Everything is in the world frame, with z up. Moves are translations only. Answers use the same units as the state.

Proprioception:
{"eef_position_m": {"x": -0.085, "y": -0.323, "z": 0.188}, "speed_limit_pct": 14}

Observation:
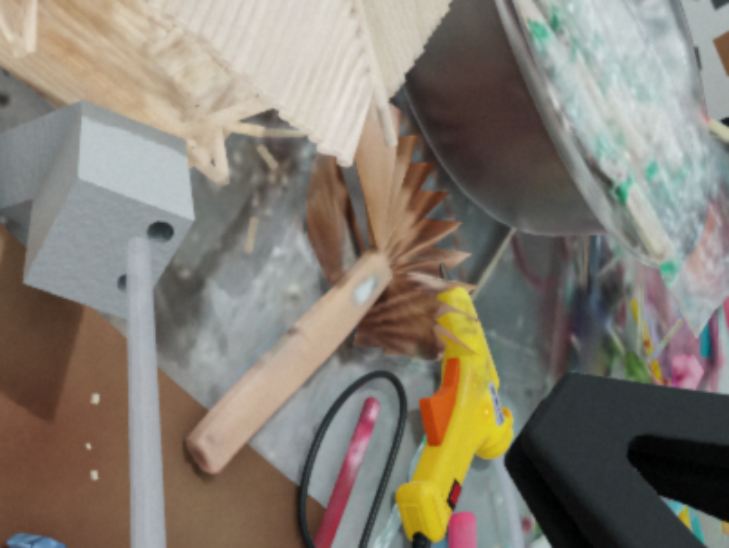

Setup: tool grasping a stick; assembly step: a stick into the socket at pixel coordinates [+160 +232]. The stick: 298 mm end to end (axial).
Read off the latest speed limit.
14%
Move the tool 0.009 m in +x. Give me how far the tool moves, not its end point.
{"x": 0.009, "y": 0.000, "z": 0.000}
